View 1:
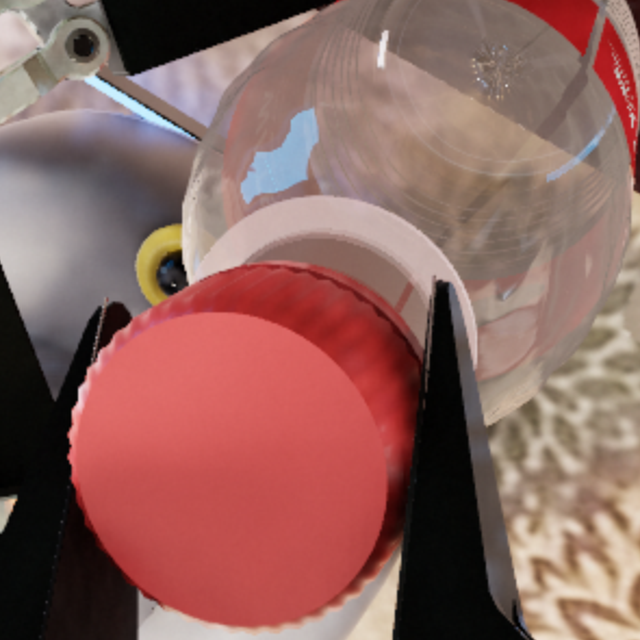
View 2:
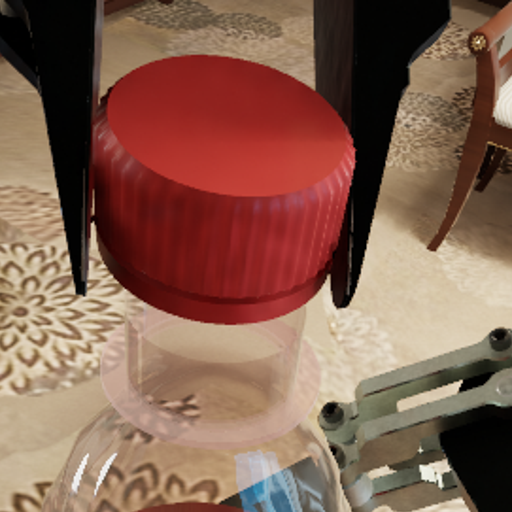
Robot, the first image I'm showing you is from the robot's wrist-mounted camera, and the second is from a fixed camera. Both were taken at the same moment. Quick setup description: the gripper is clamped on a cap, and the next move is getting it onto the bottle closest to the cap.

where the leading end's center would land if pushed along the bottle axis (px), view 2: [207, 363]
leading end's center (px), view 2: [217, 240]
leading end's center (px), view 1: [283, 420]
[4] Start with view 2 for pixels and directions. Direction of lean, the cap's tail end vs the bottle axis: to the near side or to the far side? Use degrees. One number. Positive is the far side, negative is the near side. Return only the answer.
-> -8
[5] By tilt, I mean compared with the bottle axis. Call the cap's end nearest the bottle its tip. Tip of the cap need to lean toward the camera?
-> Yes
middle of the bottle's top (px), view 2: [213, 363]
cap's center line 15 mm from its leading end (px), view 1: [235, 464]
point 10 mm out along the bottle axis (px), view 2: [217, 308]
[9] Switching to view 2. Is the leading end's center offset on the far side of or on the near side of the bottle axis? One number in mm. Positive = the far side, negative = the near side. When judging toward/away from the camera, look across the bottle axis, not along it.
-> -0.1
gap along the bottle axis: 20.9 mm
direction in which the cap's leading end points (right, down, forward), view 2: [-0.19, 0.59, 0.79]
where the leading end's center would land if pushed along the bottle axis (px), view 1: [331, 345]
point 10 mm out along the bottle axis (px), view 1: [302, 379]
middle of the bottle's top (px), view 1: [324, 345]
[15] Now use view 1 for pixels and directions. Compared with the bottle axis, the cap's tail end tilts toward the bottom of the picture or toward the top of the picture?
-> up
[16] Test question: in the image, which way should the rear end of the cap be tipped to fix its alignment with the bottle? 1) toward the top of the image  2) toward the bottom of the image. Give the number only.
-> 2
